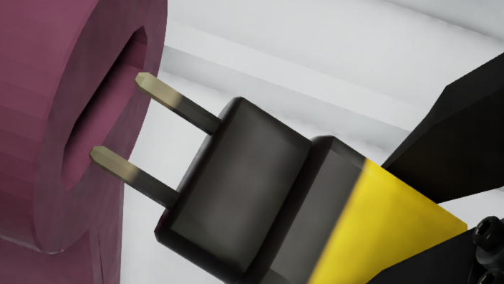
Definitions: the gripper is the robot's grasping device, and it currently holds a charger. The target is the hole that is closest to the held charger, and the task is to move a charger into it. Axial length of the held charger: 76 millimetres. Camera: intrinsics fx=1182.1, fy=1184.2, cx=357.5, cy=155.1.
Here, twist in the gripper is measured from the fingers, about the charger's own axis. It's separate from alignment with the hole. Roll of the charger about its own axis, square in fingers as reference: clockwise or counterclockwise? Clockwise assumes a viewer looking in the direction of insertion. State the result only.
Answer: Counterclockwise
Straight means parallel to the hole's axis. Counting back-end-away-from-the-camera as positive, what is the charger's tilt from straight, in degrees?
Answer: 21 degrees
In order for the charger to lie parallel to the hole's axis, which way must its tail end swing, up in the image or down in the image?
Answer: Up
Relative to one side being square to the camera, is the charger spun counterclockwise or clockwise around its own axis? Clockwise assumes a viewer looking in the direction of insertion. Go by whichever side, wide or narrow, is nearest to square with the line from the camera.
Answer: Clockwise
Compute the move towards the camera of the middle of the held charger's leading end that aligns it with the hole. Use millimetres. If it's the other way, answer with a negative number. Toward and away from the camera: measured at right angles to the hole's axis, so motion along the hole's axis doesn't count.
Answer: -2.4
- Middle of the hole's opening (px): [106, 106]
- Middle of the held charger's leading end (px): [114, 112]
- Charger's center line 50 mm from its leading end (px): [321, 243]
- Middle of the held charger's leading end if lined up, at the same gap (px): [118, 110]
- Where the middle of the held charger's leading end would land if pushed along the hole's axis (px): [101, 108]
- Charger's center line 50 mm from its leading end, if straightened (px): [354, 195]
